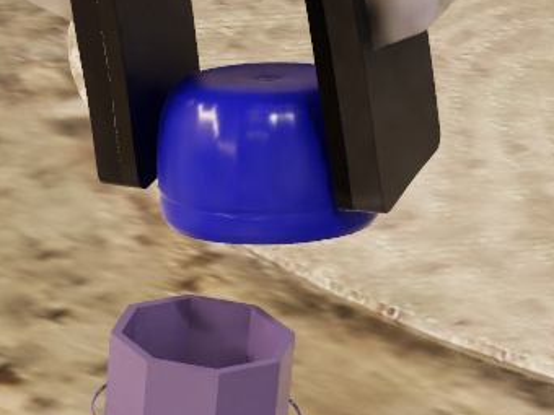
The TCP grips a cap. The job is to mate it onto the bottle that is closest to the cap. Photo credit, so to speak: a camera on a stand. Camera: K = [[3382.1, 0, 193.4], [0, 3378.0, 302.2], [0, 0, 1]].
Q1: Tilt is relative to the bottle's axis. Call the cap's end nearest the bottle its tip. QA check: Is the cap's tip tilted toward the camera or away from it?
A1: The tip is tilted 9° toward the camera.

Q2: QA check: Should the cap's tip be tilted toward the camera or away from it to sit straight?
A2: The tip should be tilted 9° away from the camera.

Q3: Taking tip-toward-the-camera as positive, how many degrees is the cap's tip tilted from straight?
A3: 9 degrees

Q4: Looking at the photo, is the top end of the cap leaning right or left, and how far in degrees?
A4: Left, 7°

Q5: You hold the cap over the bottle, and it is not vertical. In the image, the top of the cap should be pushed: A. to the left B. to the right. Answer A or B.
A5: B

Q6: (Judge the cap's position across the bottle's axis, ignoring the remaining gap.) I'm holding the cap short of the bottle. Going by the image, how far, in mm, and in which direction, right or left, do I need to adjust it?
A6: 8.1 mm, left

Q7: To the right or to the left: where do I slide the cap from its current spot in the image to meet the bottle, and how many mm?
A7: To the left, 8.1 mm

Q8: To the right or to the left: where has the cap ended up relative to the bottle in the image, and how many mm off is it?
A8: To the right, 8.1 mm

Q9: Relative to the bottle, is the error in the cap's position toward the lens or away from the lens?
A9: Away from the lens
